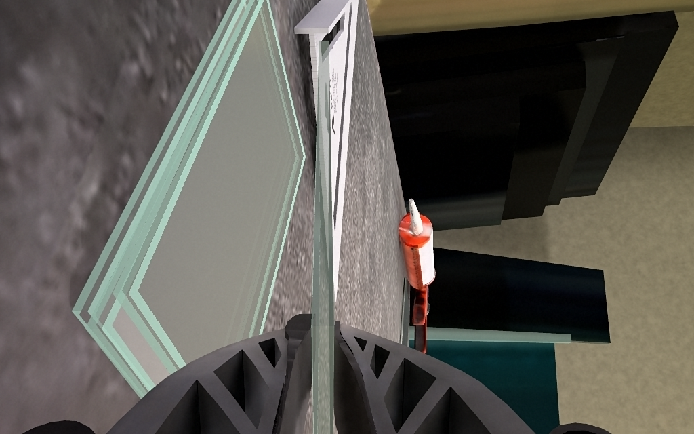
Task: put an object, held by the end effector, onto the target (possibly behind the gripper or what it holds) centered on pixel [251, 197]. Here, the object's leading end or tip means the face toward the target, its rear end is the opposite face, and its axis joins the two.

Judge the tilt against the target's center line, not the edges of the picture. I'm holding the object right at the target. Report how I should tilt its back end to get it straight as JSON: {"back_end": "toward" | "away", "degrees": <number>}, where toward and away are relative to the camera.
{"back_end": "toward", "degrees": 12}

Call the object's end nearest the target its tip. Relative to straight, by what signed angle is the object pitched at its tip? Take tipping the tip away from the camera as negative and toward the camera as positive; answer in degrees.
+12°

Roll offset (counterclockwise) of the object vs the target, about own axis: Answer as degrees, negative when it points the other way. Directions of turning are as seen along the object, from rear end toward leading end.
-13

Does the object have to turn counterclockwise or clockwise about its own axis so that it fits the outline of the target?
counterclockwise

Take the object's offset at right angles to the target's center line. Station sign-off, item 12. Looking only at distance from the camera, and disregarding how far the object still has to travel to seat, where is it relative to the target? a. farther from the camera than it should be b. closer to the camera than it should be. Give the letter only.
b
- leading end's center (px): (317, 252)
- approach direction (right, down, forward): [-0.98, 0.00, 0.18]
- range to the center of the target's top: 21.4 cm
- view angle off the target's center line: 70 degrees
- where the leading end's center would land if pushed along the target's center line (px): (232, 252)
